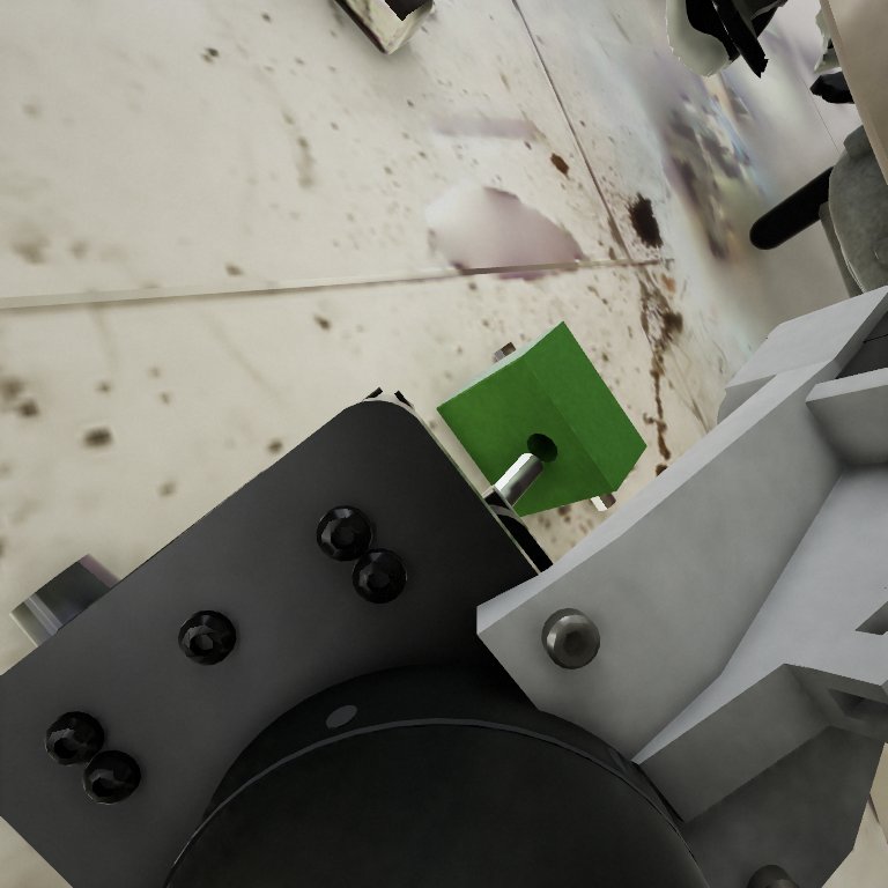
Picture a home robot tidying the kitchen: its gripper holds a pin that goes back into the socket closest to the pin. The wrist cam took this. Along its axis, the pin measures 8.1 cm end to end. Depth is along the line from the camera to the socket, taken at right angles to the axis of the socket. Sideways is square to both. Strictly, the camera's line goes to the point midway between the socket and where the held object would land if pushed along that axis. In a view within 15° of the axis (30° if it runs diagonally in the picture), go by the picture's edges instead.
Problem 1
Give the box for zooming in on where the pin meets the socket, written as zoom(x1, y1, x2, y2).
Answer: zoom(480, 400, 600, 520)
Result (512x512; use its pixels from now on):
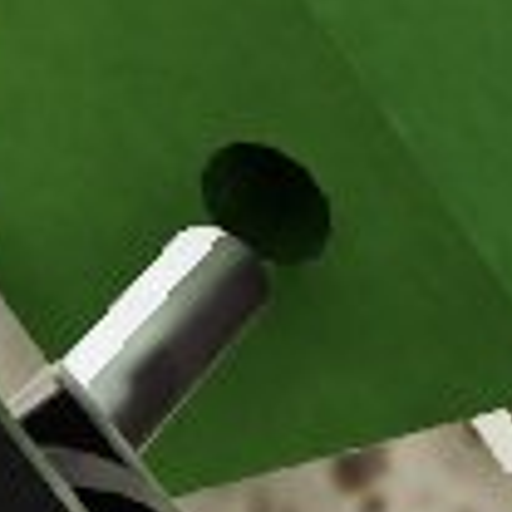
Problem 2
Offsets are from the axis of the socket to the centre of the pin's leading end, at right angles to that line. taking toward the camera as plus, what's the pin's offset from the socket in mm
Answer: -7.7 mm
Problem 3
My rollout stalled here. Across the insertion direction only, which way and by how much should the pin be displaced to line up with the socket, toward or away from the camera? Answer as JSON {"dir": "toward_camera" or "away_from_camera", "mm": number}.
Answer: {"dir": "toward_camera", "mm": 7.7}
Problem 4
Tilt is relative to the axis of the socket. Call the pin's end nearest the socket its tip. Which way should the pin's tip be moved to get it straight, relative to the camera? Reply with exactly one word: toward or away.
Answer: away
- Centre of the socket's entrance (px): [265, 204]
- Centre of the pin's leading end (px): [222, 271]
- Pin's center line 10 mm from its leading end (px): [157, 343]
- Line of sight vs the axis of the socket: 45.1 degrees
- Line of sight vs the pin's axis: 50.7 degrees
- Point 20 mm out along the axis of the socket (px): [138, 345]
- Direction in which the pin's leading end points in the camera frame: [0.60, -0.56, 0.57]
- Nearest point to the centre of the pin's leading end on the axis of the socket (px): [256, 214]
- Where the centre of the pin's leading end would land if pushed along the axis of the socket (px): [230, 261]
